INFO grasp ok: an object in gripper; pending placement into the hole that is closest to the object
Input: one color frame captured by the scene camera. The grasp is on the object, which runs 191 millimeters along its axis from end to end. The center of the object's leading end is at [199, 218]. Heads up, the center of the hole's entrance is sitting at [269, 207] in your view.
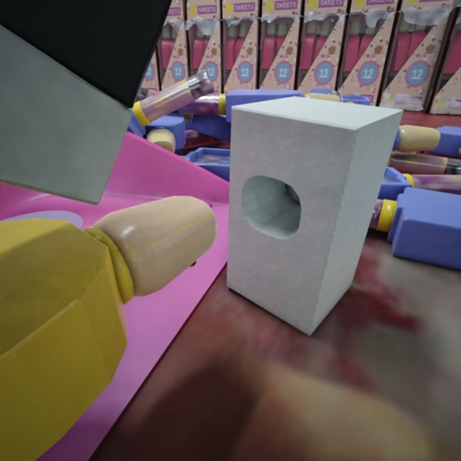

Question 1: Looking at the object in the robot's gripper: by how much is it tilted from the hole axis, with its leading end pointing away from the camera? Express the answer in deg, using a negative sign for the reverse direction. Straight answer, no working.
-1

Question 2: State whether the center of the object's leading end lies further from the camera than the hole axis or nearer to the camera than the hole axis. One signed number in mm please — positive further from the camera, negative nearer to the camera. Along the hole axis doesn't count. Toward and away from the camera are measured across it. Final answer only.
8.4

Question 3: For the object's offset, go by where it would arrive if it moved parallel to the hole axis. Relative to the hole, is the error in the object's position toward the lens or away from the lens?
Away from the lens

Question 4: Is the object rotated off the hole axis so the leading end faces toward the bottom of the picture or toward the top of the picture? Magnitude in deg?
up, 1°

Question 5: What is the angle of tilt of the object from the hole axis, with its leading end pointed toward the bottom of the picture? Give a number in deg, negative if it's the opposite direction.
-1

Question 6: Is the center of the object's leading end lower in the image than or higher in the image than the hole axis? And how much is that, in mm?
higher, 8.3 mm

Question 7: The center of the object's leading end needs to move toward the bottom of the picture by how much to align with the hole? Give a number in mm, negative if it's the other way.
8.3
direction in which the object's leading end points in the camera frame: [0.66, -0.39, 0.65]
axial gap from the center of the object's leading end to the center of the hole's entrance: 26.8 mm
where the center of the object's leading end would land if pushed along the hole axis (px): [246, 196]
